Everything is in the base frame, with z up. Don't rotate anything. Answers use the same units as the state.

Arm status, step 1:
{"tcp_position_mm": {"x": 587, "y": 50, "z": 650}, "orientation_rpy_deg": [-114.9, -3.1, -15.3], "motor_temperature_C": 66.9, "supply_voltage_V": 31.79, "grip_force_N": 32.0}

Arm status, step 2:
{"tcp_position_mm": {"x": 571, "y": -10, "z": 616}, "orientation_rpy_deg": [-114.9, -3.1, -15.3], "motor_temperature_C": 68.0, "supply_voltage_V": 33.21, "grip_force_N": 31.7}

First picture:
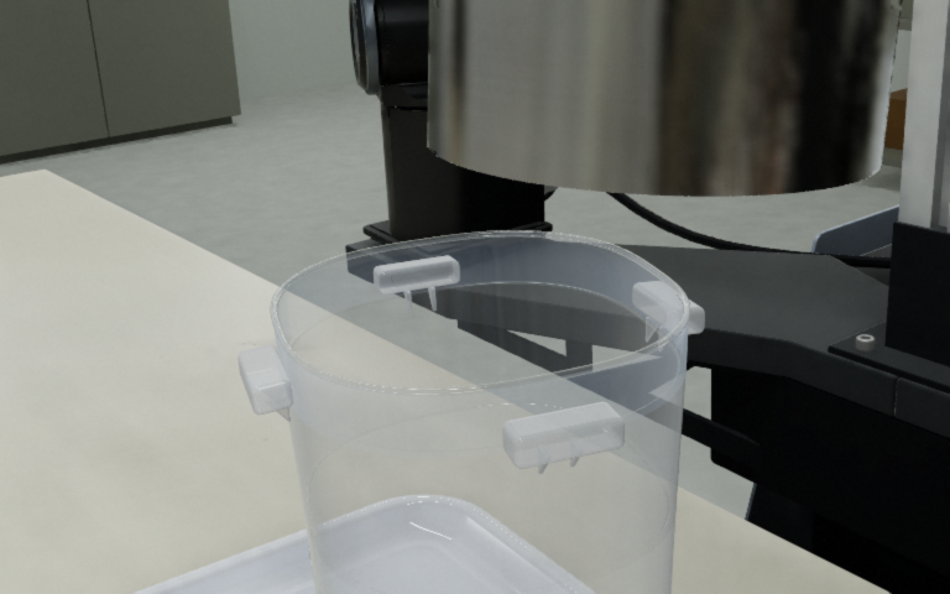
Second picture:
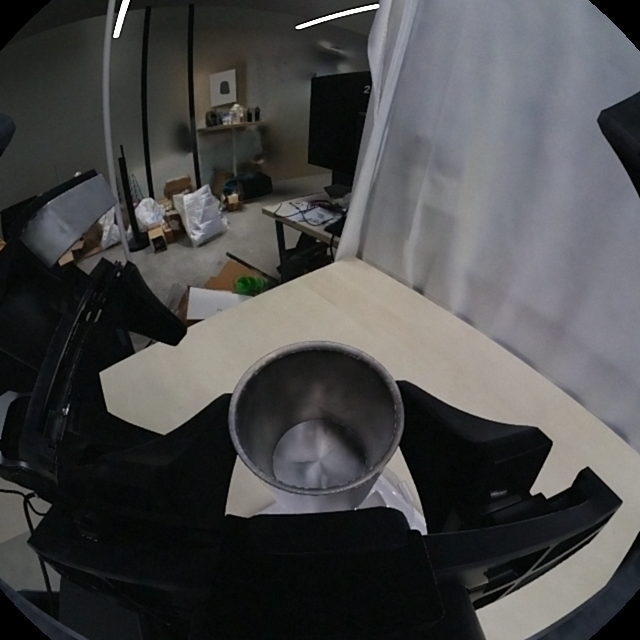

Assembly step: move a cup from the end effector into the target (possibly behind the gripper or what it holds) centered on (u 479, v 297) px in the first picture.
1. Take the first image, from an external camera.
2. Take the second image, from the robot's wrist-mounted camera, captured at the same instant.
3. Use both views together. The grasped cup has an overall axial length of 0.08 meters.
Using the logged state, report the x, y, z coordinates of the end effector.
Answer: {"x": 571, "y": -10, "z": 616}

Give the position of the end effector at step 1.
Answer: {"x": 587, "y": 50, "z": 650}

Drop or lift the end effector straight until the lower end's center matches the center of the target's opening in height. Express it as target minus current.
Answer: {"x": 0, "y": 0, "z": -34}
